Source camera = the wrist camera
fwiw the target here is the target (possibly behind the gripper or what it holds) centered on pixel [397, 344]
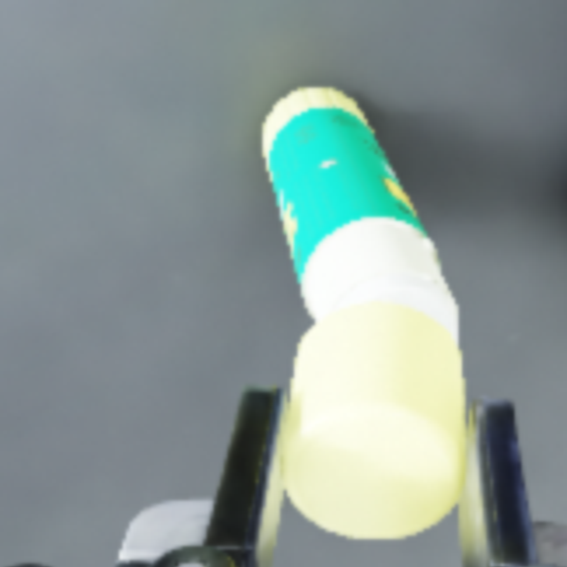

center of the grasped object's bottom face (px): (379, 368)
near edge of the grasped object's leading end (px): (353, 303)
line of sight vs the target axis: 35°
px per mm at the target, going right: 5.2
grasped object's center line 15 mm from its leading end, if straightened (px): (396, 416)
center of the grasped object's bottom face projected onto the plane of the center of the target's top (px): (373, 353)
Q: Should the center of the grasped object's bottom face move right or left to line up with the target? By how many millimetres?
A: 4.8 mm right
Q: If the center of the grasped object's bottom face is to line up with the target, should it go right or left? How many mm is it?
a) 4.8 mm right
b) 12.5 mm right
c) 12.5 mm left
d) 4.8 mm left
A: a
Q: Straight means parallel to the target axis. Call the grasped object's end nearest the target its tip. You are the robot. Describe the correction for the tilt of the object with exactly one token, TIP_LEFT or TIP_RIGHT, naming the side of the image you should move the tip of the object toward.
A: TIP_LEFT
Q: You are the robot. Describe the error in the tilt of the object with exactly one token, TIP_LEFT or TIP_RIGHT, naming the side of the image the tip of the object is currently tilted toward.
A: TIP_RIGHT
